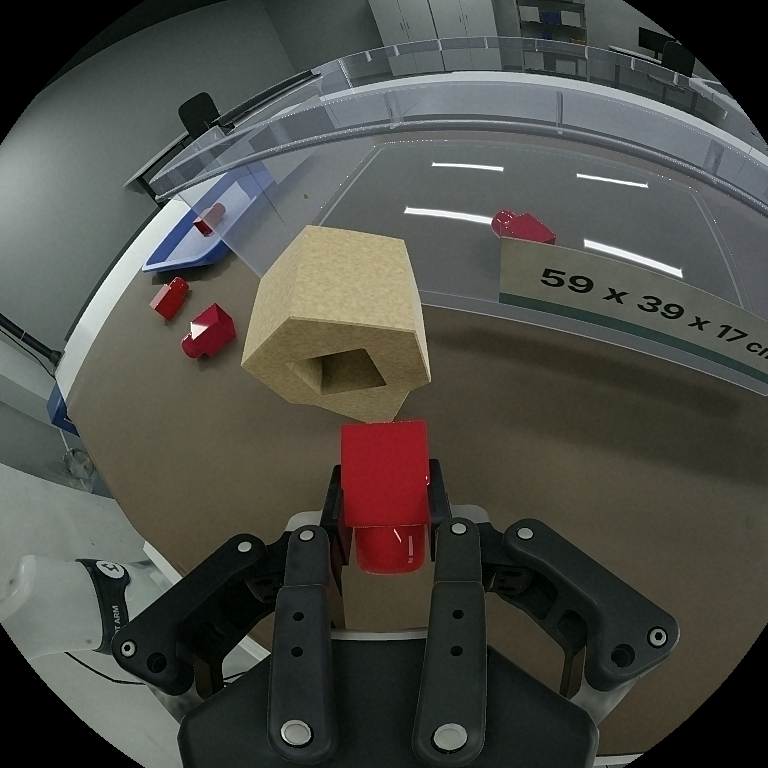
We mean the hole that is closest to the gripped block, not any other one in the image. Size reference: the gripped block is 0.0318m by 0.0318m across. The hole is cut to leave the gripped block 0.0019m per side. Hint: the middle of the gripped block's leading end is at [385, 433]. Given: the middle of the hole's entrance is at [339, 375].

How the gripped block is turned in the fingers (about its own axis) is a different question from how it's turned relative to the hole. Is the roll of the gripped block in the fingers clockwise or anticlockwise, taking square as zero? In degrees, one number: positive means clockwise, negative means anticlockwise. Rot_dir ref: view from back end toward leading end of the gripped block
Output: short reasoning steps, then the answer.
Across its leading end, its midline runs from [348, 435] to [423, 431]
Square in the fingers, that would run from [348, 435] to [423, 431]
So it's rolled about 0°
=> 0
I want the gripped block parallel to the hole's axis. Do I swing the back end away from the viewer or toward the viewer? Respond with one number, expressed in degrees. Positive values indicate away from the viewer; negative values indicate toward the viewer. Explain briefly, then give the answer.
If it were straight, the gripped block would be seen about 73° from end-on
It's seen about 75° from end-on
Its back end leans 75 - 73 = 2° away from the viewer, so its leading end points toward the viewer
=> -2
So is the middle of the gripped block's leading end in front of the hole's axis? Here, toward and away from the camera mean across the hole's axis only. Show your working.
Leading end at [385, 433], hole at [339, 375]
Gap along the axis ≈ 26.7 mm
Pushed straight in, it lands at [383, 376]
Its miss has a component of 1.9 px away from the viewer
Scale that way ≈ 1.02 px/mm
Offset = 1.9 / 1.02 = 1.9 mm
=> no
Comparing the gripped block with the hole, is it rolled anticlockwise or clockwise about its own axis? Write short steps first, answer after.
Across its leading end, its midline runs from [348, 435] to [423, 431]
Matched to the hole, that would run from [350, 436] to [423, 429]
So it's rolled about 10° clockwise
=> clockwise
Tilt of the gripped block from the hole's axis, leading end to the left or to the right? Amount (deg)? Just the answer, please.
0°
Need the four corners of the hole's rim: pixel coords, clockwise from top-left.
[284, 363], [364, 347], [387, 385], [320, 395]
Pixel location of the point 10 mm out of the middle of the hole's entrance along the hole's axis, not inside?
[338, 395]
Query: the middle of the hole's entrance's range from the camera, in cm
13.9 cm
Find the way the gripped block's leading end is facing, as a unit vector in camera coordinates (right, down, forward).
[-0.04, -0.91, 0.41]
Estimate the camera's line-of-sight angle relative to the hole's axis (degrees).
63°
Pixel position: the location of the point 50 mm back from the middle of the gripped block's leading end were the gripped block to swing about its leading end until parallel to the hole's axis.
[391, 554]
